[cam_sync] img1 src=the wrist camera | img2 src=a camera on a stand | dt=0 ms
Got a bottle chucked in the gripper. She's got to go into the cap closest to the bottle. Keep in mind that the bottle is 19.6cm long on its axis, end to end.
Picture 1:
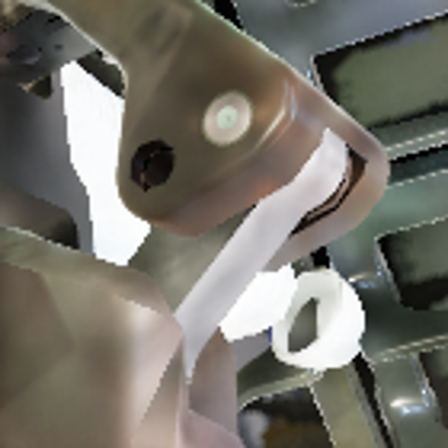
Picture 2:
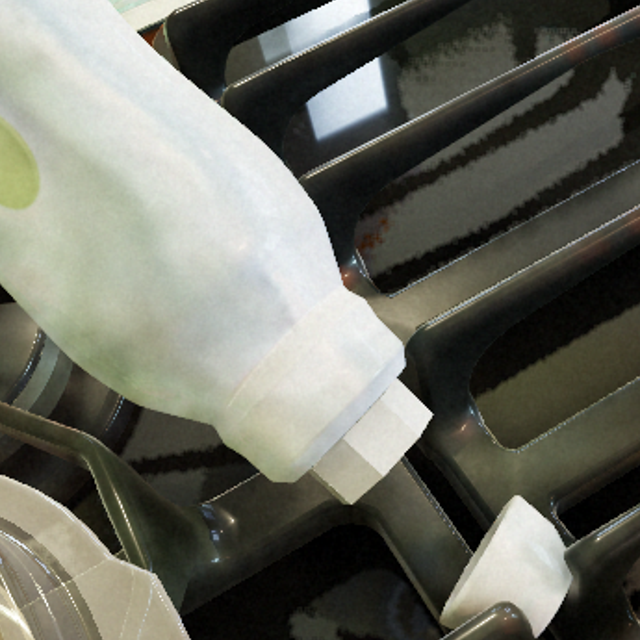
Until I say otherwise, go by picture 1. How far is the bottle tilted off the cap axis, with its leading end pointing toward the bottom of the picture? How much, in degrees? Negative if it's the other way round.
-2.6

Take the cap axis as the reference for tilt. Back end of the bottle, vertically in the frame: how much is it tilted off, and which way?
2.6°, down

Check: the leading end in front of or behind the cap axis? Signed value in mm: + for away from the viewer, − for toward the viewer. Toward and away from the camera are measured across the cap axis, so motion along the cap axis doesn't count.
-11.9

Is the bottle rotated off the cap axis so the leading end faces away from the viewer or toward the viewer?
away

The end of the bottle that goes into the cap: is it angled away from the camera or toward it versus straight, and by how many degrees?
Away from the camera, 18.9°
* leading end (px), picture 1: [258, 289]
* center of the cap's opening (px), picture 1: [303, 312]
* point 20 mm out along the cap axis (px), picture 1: [257, 283]
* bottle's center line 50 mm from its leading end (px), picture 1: [149, 231]
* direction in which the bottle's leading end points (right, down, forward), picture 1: [0.60, 0.43, 0.68]
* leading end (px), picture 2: [387, 459]
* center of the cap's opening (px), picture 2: [476, 557]
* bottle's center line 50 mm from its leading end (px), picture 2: [197, 279]
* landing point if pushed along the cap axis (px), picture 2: [498, 526]
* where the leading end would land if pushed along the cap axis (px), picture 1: [321, 328]

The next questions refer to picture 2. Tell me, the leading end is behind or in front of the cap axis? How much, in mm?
in front, 9.1 mm

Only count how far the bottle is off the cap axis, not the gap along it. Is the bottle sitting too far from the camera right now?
No

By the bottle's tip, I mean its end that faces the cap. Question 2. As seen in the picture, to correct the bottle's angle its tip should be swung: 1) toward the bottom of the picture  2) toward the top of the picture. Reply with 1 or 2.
2

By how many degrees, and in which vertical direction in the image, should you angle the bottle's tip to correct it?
11.7° up
